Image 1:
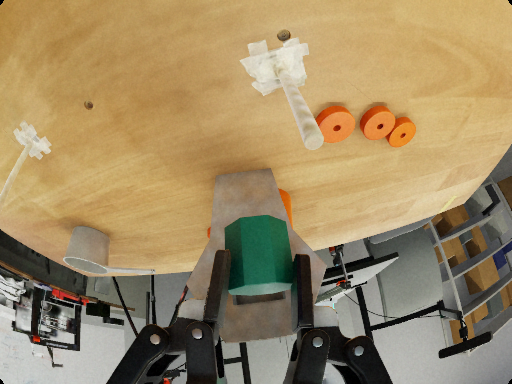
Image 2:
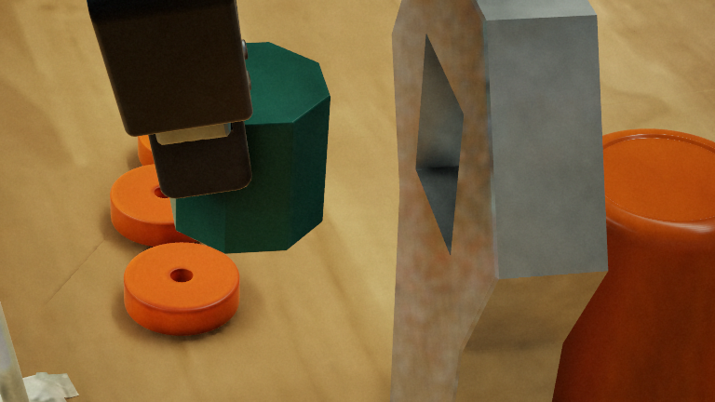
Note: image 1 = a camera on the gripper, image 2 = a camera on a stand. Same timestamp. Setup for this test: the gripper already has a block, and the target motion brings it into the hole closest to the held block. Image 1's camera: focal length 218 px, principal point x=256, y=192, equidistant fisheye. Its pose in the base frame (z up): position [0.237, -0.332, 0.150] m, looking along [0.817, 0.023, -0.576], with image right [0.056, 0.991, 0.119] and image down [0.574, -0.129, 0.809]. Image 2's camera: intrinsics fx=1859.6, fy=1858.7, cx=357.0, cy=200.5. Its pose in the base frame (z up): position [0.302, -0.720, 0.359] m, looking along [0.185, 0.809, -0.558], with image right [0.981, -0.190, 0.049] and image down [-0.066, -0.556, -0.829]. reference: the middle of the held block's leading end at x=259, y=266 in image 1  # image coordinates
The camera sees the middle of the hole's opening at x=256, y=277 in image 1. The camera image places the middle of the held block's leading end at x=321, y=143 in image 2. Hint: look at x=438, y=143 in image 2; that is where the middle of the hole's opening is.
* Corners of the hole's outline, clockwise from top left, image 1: x=228, y=256, x=277, y=250, x=285, y=298, x=233, y=305
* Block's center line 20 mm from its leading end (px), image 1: x=258, y=258
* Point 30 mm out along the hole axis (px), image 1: x=253, y=267
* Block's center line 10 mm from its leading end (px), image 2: x=281, y=145
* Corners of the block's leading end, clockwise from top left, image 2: x=318, y=58, x=332, y=98, x=323, y=226, x=311, y=184
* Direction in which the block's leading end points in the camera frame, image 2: [0.98, -0.06, 0.19]
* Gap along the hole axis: 29 mm
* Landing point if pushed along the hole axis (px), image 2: x=434, y=136
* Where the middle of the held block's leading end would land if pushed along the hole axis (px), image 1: x=261, y=276
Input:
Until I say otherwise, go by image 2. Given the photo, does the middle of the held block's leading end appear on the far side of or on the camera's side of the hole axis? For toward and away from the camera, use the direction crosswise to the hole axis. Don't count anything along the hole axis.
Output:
Far side
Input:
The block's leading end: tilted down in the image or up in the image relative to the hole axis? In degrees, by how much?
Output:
0 deg
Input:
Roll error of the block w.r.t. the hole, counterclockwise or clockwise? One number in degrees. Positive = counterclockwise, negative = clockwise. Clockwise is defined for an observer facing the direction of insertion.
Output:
-2
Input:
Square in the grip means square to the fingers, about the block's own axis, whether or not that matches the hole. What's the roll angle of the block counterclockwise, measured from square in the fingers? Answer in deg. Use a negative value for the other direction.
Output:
9
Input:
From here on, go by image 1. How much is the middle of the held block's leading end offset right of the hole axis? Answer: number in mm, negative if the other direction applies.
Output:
4
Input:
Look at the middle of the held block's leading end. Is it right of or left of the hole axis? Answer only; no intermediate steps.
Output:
Right
